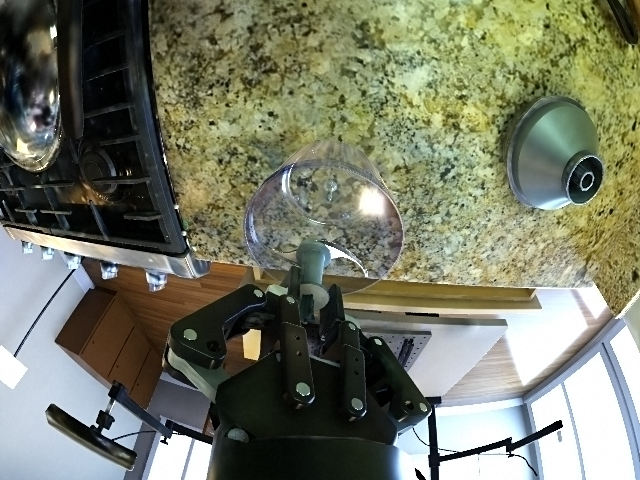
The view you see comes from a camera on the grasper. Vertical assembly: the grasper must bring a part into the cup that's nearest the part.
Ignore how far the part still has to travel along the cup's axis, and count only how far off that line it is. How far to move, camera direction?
9.3 mm toward the camera.
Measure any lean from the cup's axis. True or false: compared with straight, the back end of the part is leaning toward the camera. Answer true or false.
true
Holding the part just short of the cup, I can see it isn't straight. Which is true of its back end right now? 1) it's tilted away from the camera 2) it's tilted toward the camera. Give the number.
2
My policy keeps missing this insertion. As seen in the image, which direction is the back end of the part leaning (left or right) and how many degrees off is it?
Right, 3 degrees
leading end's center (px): [314, 250]
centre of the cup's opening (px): [322, 241]
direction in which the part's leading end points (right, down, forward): [0.04, -0.54, 0.84]
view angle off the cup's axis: 39°
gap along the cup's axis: 1.8 mm
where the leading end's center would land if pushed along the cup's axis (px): [314, 248]
